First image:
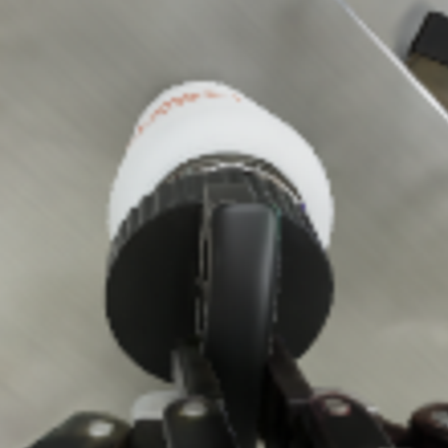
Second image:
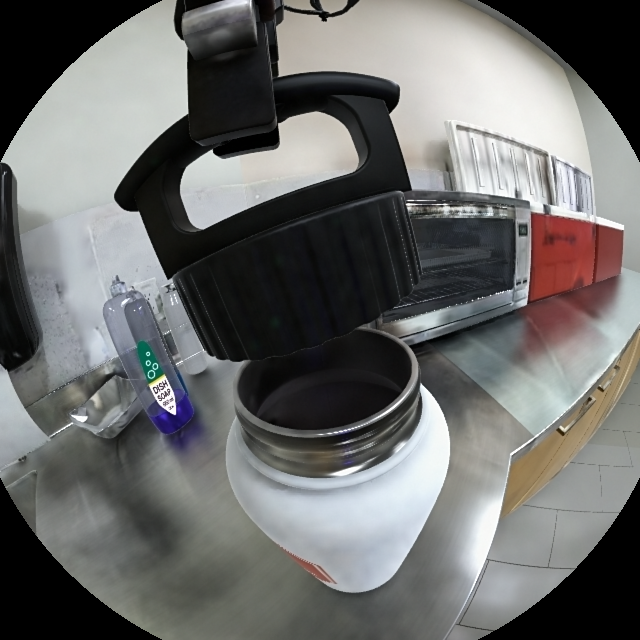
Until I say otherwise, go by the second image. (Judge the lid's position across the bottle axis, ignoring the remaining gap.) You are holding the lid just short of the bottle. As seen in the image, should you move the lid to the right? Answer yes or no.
Yes
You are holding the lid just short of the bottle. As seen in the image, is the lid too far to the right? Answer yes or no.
No
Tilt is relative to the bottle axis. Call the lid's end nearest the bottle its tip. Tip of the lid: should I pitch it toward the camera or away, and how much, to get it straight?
Toward, 2.0°
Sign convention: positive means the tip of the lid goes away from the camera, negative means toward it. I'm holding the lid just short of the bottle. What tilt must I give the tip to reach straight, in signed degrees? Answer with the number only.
-2.0
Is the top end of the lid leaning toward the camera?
Yes
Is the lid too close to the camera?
No.
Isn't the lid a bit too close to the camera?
No
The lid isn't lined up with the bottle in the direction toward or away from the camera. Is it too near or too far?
Too far
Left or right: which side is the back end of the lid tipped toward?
Left
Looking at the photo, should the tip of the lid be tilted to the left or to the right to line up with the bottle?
To the left.
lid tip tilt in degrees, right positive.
10.1
